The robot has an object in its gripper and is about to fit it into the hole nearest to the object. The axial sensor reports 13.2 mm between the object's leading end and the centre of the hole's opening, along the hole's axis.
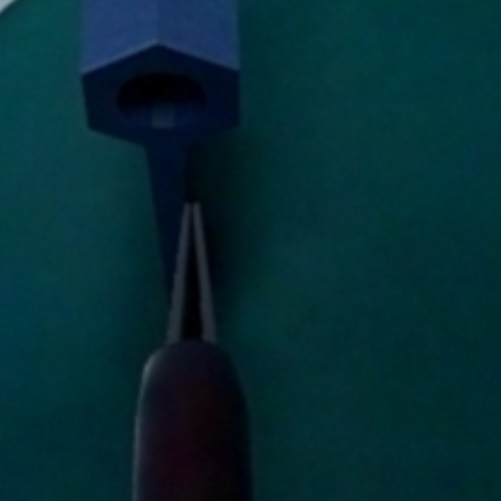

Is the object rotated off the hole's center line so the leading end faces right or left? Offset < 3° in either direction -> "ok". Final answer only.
ok
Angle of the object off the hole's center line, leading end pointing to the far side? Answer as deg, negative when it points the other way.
20
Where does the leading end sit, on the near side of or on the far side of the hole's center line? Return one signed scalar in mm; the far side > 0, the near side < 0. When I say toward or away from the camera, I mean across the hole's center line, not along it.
-1
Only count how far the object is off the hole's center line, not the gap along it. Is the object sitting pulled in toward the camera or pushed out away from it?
Pulled in toward the camera, 1 mm.
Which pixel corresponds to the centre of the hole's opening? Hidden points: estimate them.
(161,100)
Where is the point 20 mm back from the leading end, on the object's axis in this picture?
(192,351)
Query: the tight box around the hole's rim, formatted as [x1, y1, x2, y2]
[116, 72, 206, 128]
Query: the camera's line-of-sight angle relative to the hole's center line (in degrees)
52
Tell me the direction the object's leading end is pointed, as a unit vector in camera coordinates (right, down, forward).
[0.05, -0.43, 0.90]
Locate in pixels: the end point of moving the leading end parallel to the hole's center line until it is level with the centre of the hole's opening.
(190,97)
